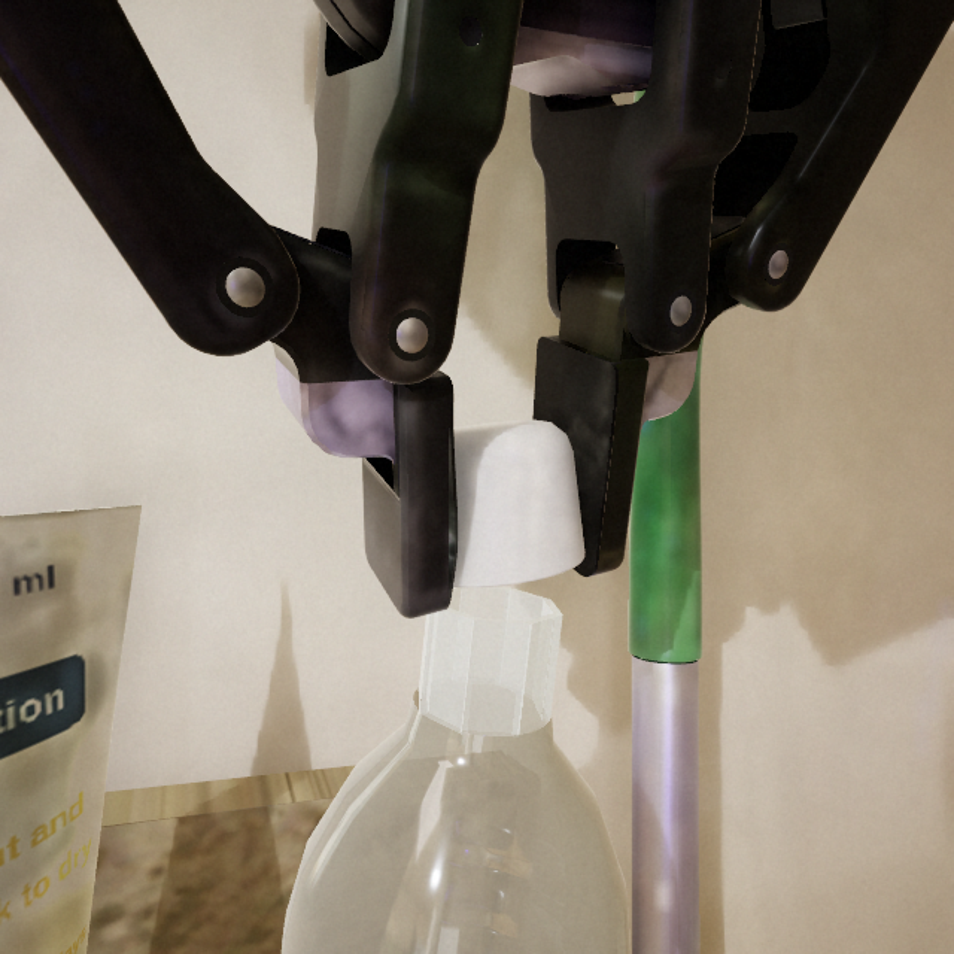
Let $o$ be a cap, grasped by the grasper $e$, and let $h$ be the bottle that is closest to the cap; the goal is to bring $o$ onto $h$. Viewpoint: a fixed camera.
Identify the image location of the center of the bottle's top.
x=494, y=602
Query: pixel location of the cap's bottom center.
x=499, y=563
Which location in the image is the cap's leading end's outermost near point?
x=497, y=588
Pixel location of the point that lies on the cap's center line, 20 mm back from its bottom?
x=486, y=445
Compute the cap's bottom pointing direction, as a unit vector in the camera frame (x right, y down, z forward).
[0.11, 0.99, 0.12]
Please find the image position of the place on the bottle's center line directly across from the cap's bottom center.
x=498, y=564
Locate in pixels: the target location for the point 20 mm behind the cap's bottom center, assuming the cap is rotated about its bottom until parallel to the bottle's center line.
x=512, y=445
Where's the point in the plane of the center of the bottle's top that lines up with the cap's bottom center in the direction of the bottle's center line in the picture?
x=495, y=601
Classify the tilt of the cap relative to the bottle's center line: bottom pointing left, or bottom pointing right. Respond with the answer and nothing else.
right
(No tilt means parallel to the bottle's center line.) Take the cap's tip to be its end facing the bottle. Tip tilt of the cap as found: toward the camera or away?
As found, the tip is tilted 3° away from the camera.
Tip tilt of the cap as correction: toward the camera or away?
As correction, the tip should be tilted 3° toward the camera.
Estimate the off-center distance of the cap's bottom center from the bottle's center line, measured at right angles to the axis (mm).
0.7 mm
